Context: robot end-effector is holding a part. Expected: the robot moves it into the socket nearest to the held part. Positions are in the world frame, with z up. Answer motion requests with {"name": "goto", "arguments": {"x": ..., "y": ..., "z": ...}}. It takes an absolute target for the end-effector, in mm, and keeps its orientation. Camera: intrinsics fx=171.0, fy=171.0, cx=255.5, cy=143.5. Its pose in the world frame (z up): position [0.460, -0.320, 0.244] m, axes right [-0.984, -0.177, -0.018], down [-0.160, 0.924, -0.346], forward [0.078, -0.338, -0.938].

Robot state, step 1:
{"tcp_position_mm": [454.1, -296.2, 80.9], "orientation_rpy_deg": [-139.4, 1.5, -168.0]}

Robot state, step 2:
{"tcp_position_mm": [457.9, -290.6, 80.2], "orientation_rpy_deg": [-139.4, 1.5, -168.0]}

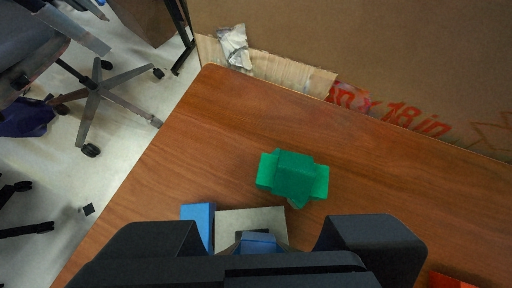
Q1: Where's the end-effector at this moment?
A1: [457.9, -290.6, 80.2]
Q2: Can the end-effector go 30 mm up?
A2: {"name": "goto", "arguments": {"x": 457.9, "y": -290.6, "z": 110.2}}
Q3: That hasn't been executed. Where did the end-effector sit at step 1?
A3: [454.1, -296.2, 80.9]
